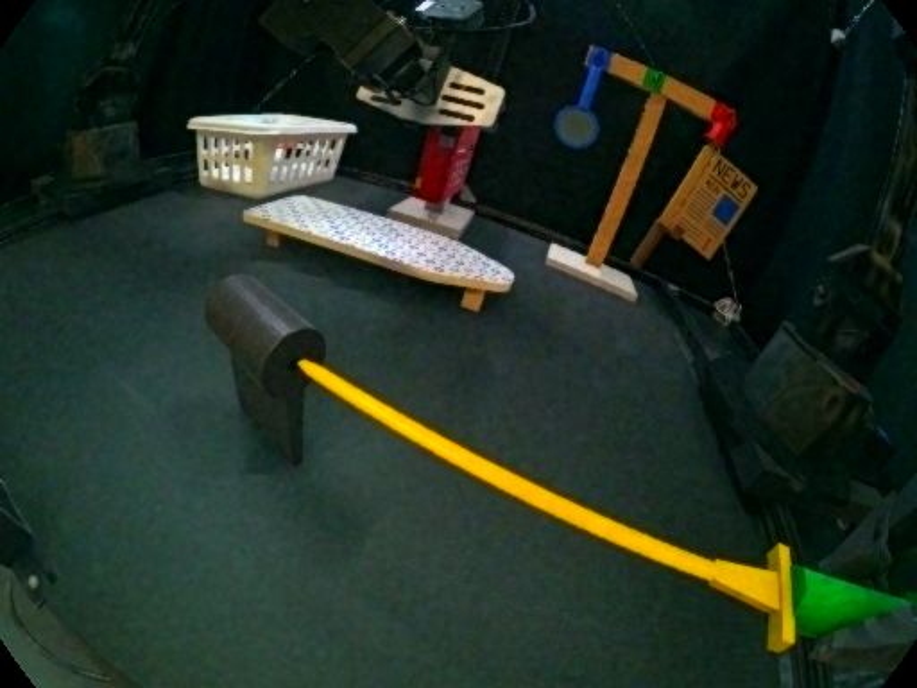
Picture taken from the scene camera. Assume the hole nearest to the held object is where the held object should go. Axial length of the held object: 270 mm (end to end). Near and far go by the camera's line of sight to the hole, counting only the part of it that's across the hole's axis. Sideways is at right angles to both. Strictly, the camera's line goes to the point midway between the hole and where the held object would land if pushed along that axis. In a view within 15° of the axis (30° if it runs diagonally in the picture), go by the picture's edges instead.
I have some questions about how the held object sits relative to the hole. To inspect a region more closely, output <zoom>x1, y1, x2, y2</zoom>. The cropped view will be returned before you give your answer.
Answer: <zoom>180, 260, 360, 440</zoom>
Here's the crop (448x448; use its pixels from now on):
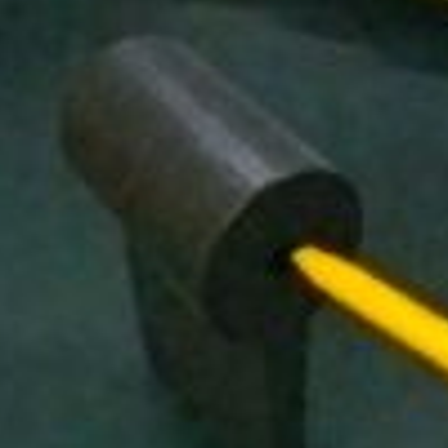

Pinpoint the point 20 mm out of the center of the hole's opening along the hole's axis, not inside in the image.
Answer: (368, 333)

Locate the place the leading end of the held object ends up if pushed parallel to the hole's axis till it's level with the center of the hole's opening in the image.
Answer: (267, 223)

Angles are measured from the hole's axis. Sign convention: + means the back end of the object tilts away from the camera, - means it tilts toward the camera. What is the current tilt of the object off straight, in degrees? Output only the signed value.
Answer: -5

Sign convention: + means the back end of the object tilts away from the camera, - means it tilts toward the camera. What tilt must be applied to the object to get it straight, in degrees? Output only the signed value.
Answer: +5

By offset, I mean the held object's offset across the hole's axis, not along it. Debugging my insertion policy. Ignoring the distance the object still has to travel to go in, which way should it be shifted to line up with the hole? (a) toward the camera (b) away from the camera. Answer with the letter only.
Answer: b

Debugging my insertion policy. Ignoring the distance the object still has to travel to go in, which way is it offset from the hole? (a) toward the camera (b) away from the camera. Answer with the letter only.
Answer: a

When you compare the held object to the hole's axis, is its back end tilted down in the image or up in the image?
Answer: Up

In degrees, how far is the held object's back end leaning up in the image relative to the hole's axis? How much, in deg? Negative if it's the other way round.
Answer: 6

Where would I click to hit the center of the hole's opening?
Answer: (286, 259)

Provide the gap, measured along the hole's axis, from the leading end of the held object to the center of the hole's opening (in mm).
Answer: 8 mm

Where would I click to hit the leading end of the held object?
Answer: (298, 252)
